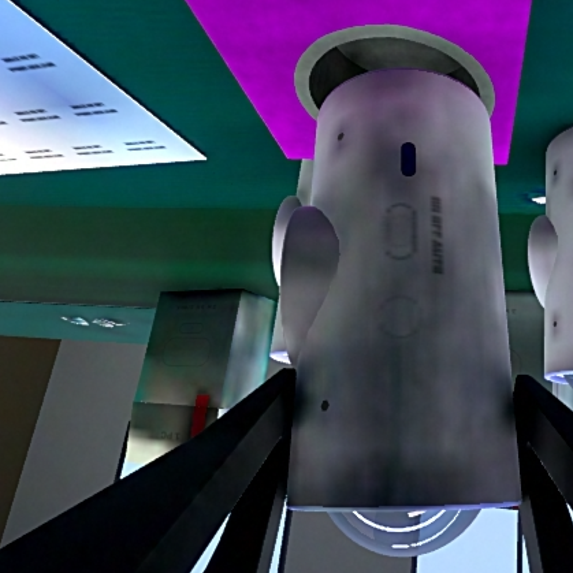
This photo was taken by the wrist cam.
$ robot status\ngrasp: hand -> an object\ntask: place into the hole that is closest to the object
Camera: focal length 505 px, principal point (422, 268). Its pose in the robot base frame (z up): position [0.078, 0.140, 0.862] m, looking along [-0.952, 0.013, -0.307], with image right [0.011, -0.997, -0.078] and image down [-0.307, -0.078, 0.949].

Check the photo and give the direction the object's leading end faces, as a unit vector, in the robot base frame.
[-0.09, 0.09, -0.99]
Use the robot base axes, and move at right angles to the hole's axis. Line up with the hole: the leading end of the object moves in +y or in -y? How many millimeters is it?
+y, 3.4 mm
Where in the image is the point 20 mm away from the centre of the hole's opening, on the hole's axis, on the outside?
(388, 162)
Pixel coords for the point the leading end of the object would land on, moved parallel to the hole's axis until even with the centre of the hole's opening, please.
(406, 101)
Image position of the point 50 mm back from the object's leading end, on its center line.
(404, 296)
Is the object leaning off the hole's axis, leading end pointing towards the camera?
No
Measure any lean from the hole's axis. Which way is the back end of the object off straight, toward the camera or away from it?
Toward the camera, by 6°.
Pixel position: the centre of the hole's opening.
(394, 100)
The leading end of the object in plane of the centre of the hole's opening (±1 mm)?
No
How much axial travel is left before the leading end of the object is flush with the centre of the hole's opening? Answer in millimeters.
8.8 mm
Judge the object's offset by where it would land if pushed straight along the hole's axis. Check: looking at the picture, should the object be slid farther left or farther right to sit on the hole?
Farther left
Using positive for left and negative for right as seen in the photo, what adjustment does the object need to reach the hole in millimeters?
+3.4 mm
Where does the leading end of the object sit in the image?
(404, 128)
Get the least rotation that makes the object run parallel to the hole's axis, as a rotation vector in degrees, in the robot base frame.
[-5, -5, 0]
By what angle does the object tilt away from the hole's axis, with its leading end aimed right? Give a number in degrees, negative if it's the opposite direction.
-5
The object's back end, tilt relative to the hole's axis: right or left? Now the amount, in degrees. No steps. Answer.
Right, 5°
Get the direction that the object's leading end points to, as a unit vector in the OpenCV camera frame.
[-0.02, -0.92, 0.39]
